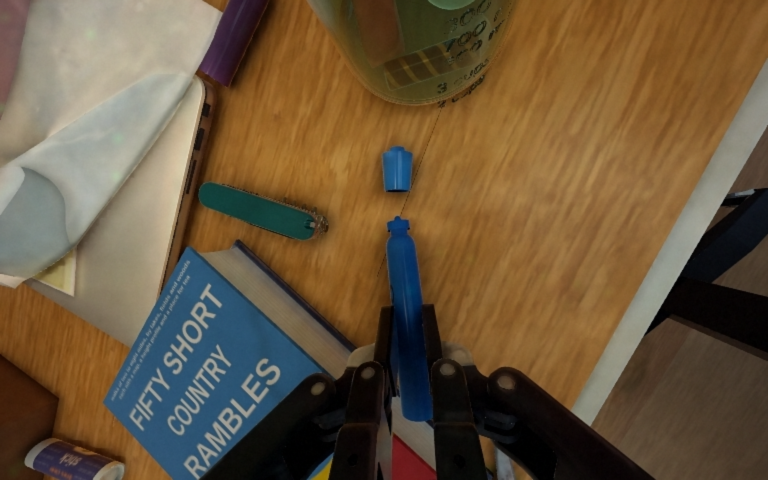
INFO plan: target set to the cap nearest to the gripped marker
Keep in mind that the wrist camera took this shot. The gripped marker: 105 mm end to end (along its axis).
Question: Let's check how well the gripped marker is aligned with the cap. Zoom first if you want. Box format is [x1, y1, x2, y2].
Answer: [320, 170, 460, 310]
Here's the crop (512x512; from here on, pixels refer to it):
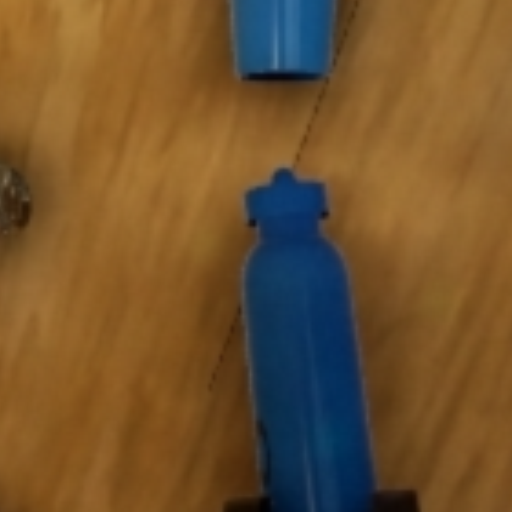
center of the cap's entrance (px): [282, 76]
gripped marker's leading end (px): [282, 167]
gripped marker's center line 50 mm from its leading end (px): [319, 493]
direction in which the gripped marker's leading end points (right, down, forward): [-0.11, -0.99, 0.11]
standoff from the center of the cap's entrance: 14.8 mm
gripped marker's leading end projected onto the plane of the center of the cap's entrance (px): [282, 71]
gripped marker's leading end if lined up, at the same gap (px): [282, 168]

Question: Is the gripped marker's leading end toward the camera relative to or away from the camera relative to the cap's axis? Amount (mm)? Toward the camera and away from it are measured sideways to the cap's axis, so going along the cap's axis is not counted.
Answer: Unclear from this view: probably between 16.0 mm toward and 7.0 mm away. A closer look or another angle would help.

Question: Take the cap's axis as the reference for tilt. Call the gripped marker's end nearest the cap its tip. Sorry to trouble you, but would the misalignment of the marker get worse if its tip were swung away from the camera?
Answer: Yes

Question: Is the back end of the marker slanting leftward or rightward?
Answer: It slants rightward.

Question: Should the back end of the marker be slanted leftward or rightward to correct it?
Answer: It should be slanted leftward.
